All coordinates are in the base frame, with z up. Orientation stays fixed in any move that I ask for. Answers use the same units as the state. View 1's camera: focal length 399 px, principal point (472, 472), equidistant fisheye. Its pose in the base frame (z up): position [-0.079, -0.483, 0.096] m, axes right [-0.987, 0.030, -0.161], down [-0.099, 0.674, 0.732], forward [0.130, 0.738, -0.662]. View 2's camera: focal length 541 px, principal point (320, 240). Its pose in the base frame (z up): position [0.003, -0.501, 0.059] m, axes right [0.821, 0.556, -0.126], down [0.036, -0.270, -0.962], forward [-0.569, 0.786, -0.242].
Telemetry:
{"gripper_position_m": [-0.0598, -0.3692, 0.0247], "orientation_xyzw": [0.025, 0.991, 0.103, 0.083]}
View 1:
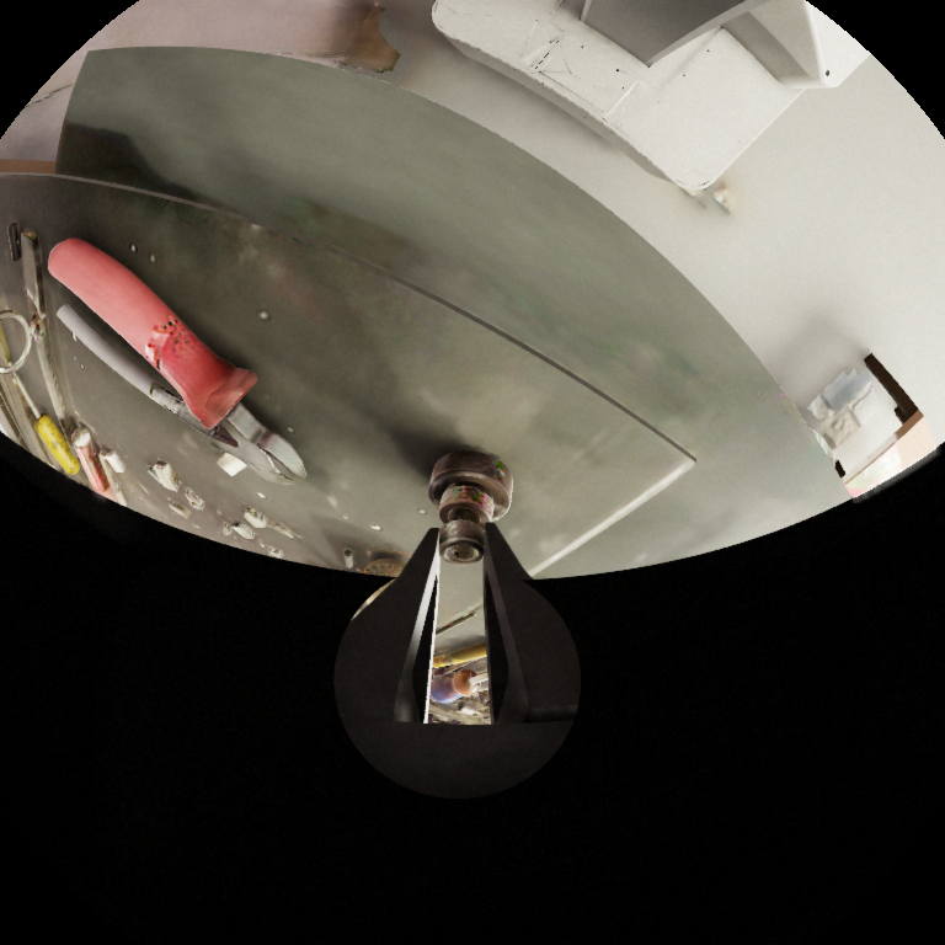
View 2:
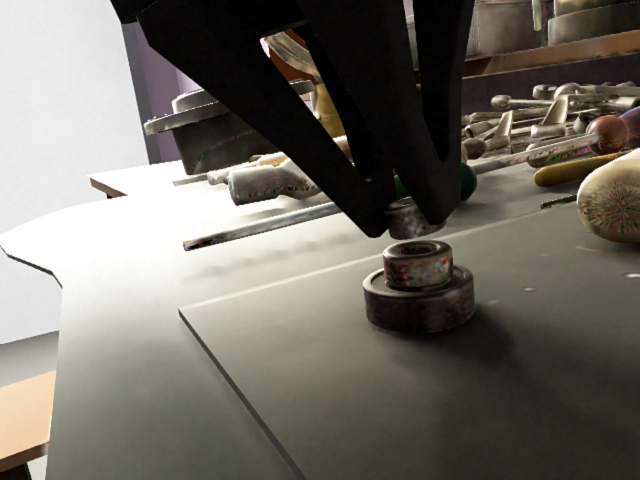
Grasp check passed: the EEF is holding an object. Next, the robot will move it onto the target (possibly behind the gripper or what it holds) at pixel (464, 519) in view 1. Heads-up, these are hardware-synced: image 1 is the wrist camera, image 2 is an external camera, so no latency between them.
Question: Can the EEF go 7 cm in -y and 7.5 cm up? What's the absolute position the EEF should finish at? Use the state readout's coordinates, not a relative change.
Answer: [-0.0598, -0.4392, 0.0997]
